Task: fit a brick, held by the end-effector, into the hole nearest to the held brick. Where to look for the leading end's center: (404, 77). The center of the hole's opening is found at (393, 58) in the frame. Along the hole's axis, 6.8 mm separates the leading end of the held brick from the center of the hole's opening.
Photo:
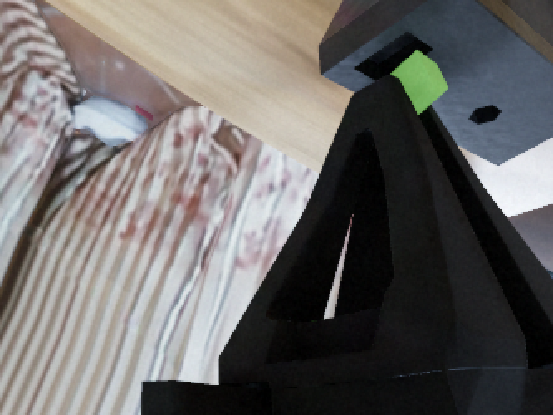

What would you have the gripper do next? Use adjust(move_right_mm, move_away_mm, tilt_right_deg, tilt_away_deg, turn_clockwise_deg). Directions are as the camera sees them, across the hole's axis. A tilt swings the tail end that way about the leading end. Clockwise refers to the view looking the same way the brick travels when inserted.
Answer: adjust(-2.0, 0.2, -9, 10, -1)
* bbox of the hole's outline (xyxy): [353, 31, 434, 83]
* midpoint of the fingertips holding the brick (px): (387, 91)
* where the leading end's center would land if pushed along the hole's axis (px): (400, 57)
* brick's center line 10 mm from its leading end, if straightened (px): (410, 109)
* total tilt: 14°
